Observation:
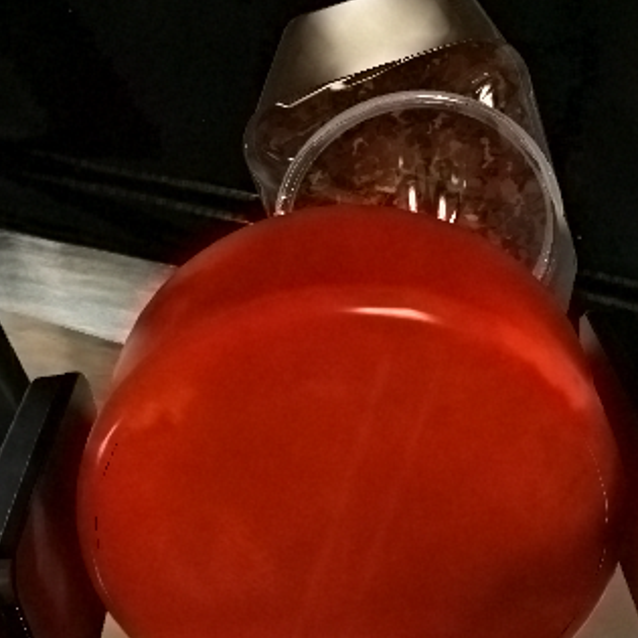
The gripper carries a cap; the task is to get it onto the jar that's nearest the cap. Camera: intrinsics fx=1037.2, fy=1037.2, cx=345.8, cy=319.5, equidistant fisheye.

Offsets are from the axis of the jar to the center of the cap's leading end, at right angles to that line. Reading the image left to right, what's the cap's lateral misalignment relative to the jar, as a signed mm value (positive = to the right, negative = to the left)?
-12 mm

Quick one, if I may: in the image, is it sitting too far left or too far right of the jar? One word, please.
left

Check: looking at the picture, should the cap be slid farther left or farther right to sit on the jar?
Farther right

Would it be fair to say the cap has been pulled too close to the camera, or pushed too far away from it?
pulled

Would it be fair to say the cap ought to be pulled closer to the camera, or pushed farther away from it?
pushed
